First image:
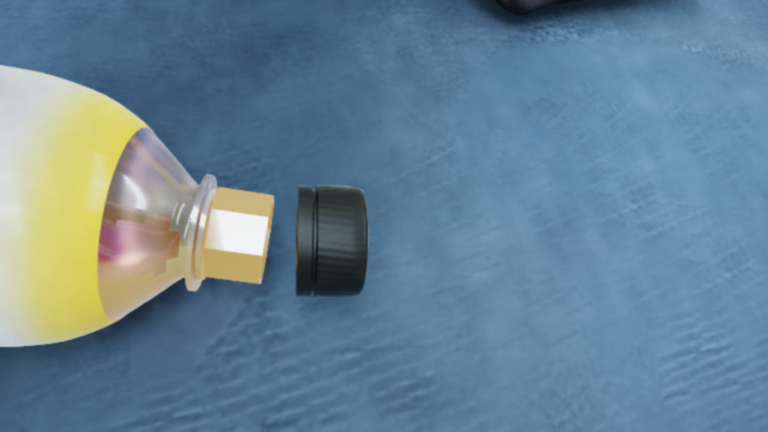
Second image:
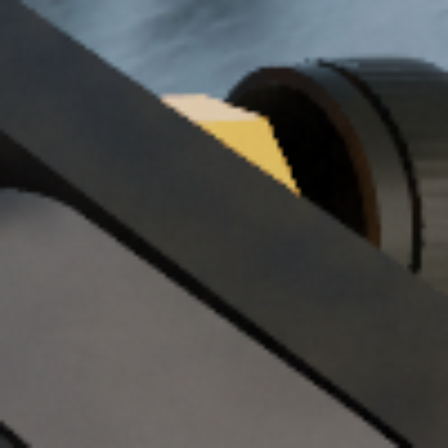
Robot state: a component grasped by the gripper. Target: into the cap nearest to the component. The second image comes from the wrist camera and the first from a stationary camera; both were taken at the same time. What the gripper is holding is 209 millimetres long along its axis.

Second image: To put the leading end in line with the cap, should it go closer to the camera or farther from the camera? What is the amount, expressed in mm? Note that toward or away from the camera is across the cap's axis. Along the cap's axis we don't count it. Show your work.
The second image: leading end at [220, 217], cap at [284, 210]
The first image: leading end at [267, 240], cap at [296, 240]
Let g be the gap along the axis, d the offset away from the second image's camera, and s the offset downward in the second image
s ≈ -0.2 mm
In the second image it looks 6.2 mm out along the axis: 0.82 g + 0.57 d = 6.2
In the first image it looks 0.0 mm across the axis (down is positive): 0.95 d + 0.3 s = 0.0
Solving: g = 7.5 mm, d = 0.1 mm
So: closer, 0.1 mm
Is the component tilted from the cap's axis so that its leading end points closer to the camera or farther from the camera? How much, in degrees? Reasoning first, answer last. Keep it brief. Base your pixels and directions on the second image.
If it were straight, the component would be seen about 58° from end-on
It's seen about 51° from end-on
Its tail end leans 58 - 51 = 7° closer to the camera, so its leading end points farther from the camera
So: farther, 7 deg
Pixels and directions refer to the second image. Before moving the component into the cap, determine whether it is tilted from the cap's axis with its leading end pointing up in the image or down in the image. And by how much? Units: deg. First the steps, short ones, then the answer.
Leading end at [220, 217]
10 mm back along its center line: [138, 224]
If it were straight, that would be at [131, 229]
The difference has a component of 4.0 px up in the image
At about 10.51 px/mm, that's 4.0 / 10.51 = 0.4 mm
Its tail end leans asin(0.4 / 10) = 2° that way, so its leading end points down in the image
So: down, 2 deg
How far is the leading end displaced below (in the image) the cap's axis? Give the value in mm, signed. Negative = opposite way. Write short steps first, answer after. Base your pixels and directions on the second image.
Leading end at [220, 217], cap at [284, 210]
Gap along the axis ≈ 7.5 mm
Pushed straight in, it lands at [284, 208]
Its miss has a component of 1.6 px up in the image
Scale that way ≈ 10.11 px/mm
Offset = 1.6 / 10.11 = 0.2 mm
So: -0.2
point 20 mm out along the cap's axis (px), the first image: [216, 240]
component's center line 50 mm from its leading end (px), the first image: [60, 212]
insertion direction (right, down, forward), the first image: [0.99, 0.02, 0.16]
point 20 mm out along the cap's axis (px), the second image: [109, 234]
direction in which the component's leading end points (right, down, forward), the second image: [0.89, -0.02, 0.46]
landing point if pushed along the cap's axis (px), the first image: [296, 240]
